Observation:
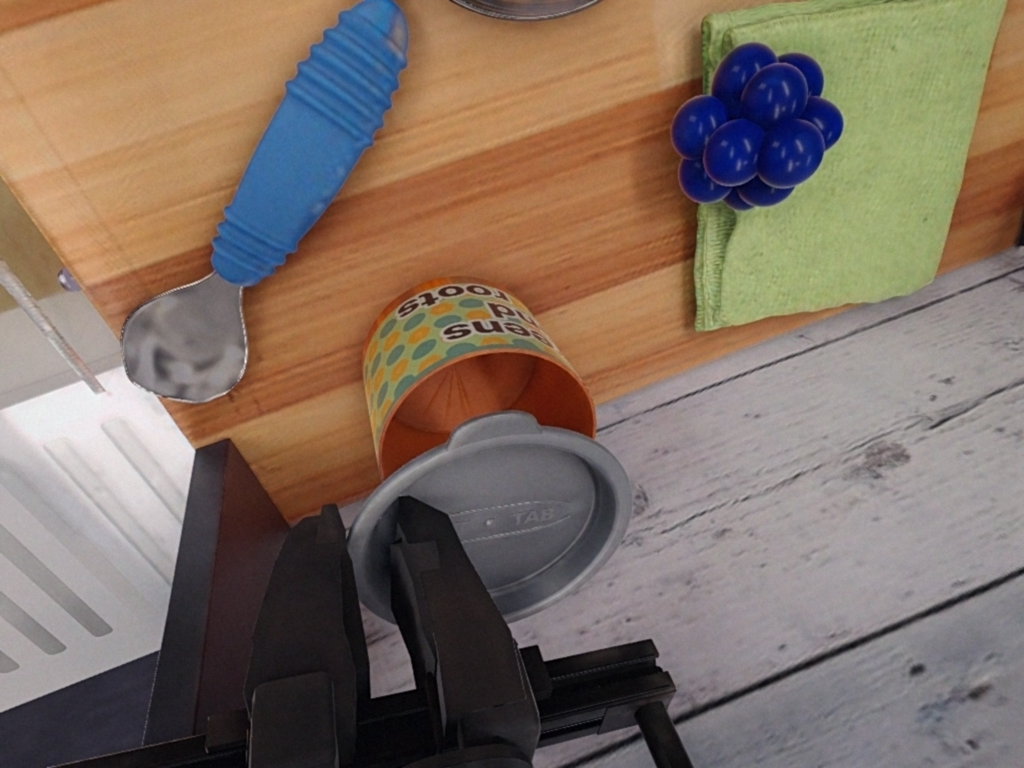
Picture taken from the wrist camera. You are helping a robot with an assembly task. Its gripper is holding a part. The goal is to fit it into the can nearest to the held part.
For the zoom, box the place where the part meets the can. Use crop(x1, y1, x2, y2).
crop(180, 190, 670, 680)
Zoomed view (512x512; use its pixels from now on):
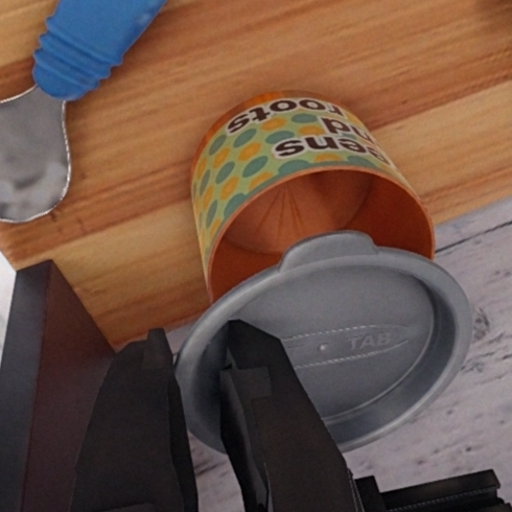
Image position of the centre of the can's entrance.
(325, 269)
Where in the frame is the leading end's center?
(323, 346)
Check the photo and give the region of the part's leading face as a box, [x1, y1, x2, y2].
[199, 253, 436, 424]
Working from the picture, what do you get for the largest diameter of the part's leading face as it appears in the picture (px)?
246 px
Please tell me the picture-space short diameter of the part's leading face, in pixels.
159 px
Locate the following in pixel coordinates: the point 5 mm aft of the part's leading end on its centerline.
(328, 364)
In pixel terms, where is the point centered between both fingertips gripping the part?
(197, 368)
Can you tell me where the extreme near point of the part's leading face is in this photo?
(289, 264)
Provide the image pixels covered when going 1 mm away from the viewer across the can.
2.9
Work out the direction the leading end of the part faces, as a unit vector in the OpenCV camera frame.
[-0.27, -0.58, 0.77]
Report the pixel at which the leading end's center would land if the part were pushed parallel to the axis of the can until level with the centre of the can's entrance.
(293, 260)
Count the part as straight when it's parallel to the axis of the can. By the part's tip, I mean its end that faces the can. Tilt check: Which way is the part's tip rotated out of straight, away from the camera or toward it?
The tip is rotated 5° toward the camera.
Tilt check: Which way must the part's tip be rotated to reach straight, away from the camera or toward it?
The tip must be rotated 5° away from the camera.
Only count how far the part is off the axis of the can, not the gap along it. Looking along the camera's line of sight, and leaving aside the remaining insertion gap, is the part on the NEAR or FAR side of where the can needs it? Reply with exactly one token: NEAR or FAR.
NEAR
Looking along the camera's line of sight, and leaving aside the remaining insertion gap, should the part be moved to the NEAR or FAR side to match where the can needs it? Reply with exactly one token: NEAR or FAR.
FAR
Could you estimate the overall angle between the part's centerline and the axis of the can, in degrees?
5°
